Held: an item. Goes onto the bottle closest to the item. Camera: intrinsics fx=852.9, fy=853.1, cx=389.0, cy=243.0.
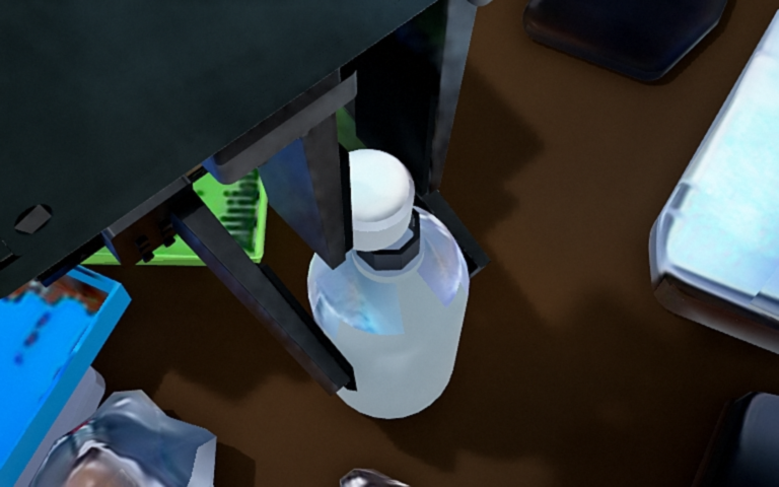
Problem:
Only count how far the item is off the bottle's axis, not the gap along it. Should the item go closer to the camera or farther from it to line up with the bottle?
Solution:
Closer
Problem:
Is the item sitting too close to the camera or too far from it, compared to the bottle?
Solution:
Too far
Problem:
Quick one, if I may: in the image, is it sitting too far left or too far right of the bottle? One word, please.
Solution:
left
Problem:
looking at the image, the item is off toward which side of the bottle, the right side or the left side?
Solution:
the left side
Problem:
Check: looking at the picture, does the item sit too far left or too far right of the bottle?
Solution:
Too far left
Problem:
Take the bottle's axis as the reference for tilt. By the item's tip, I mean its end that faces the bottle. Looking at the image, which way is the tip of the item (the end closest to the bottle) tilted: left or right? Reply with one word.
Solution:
left
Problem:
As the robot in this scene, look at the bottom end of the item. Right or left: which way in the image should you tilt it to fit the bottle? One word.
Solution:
right
